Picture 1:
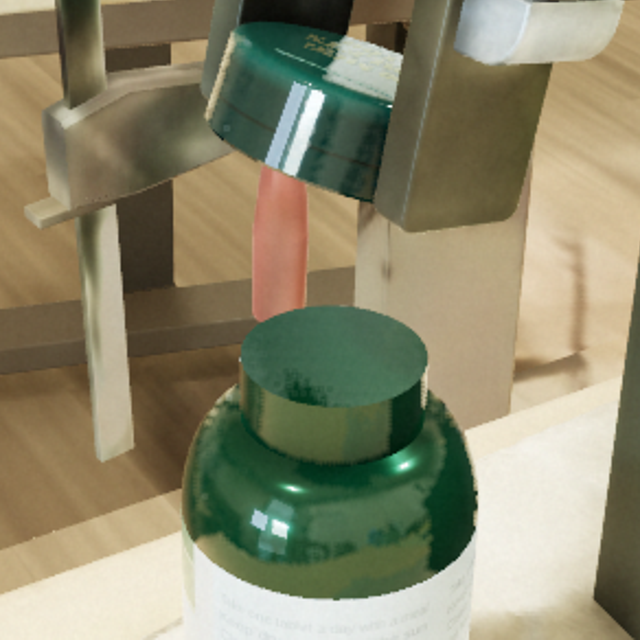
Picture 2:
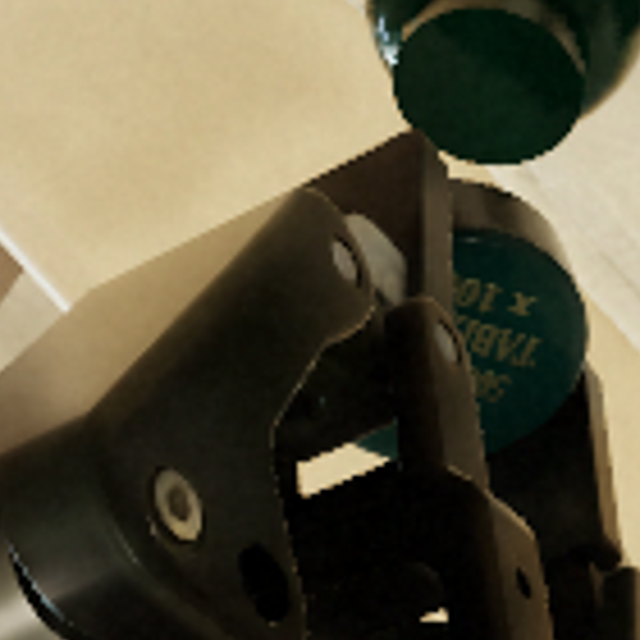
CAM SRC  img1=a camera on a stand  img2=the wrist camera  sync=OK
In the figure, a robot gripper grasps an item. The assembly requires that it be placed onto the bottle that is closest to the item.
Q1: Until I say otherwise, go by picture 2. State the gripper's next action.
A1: Tilt the item's rear end 15.2 degrees left and 13.0 degrees away from the camera, pivoting on its leading end. Move the item 8 mm toward the camera. Then guide it straight on.
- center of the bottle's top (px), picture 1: x=334, y=354
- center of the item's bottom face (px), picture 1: x=334, y=156
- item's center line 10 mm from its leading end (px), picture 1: x=355, y=93
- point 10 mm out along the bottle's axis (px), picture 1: x=335, y=301
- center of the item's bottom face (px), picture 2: x=433, y=298
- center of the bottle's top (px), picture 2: x=486, y=90
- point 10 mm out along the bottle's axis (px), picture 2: x=476, y=128
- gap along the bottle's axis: 40 mm
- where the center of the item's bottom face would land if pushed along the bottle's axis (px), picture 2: x=474, y=129
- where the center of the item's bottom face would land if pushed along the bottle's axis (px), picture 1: x=327, y=381

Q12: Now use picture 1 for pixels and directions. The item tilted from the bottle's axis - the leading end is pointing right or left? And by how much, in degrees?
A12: left, 16.2 degrees

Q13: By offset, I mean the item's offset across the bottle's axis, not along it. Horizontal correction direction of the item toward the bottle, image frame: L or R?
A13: R

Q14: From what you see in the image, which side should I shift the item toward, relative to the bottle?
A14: The right
